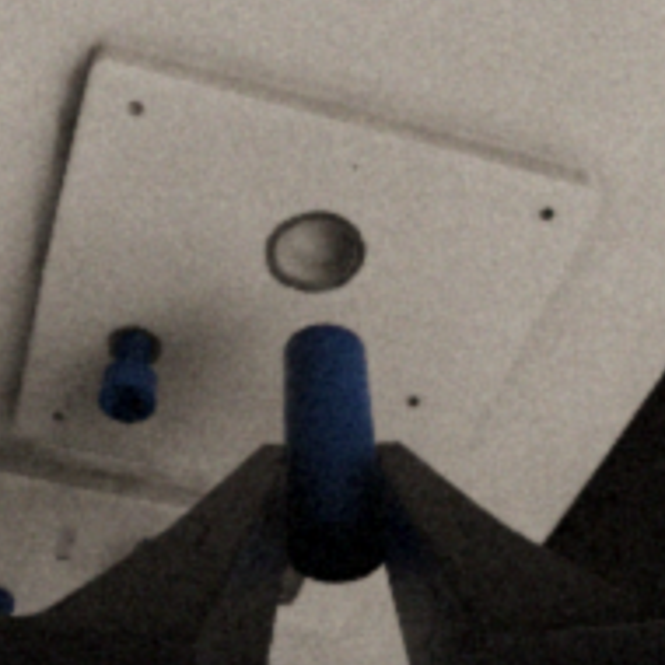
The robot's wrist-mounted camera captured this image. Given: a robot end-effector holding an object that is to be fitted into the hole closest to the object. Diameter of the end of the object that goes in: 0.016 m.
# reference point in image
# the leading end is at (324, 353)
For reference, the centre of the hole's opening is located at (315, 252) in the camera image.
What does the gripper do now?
It's lined up and straight, so guide it straight in.
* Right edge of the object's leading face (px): (365, 351)
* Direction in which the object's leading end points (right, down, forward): [-0.08, -0.55, 0.83]
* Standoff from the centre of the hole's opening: 32.5 mm
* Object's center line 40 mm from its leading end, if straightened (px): (338, 516)
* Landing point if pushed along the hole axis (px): (315, 251)
